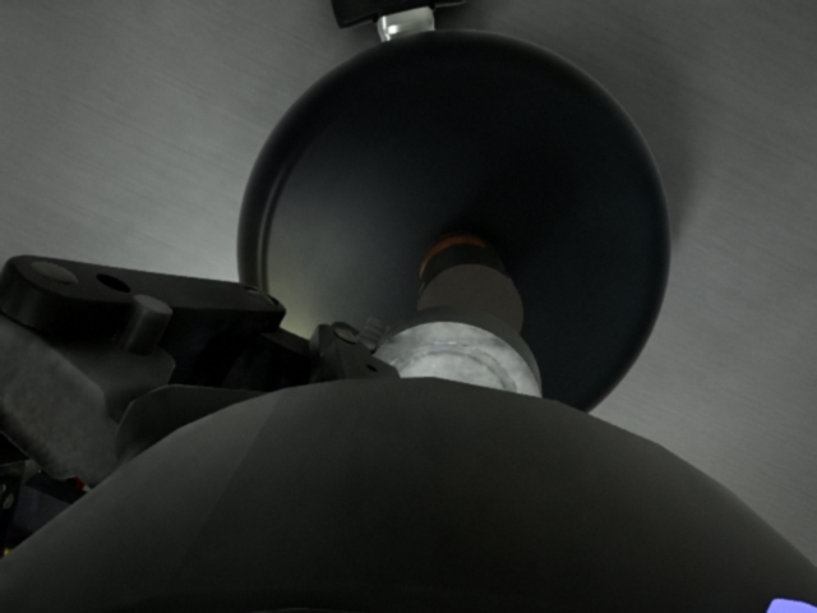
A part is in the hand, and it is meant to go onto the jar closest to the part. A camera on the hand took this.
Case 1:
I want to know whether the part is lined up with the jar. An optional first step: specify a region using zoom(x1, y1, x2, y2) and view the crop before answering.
zoom(240, 60, 720, 540)
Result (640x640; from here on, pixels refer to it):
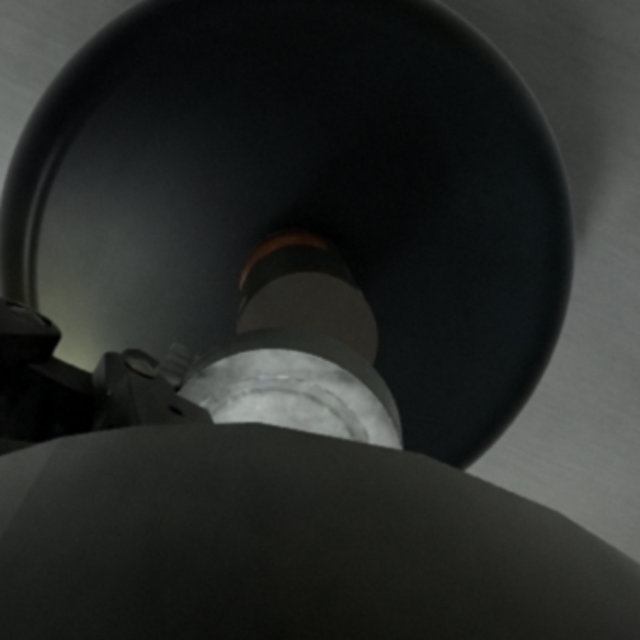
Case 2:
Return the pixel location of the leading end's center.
(282, 438)
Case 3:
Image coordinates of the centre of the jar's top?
(306, 341)
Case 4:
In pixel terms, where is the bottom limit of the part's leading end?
(281, 542)
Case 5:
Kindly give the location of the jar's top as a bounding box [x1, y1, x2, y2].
[235, 271, 378, 408]
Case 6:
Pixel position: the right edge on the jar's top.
(378, 342)
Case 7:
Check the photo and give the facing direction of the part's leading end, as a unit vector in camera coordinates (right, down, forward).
[0.15, -0.28, 0.95]
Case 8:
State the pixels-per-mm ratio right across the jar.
3.5
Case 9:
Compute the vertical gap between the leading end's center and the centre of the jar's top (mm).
100.6
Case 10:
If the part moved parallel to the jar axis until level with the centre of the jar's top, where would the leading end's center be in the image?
(275, 306)
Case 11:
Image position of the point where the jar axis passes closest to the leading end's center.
(333, 493)
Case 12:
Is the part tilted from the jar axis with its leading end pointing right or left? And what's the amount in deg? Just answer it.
6° right
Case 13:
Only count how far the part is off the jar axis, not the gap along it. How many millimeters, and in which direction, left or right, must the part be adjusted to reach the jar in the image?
9.0 mm, right
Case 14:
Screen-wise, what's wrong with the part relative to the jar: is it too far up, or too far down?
It's too far up on the screen.
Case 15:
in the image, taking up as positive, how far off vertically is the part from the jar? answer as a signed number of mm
+10.1 mm
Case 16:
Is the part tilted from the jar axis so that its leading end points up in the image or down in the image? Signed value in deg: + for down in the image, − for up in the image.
-2
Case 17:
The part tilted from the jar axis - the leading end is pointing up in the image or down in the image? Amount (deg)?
2° up
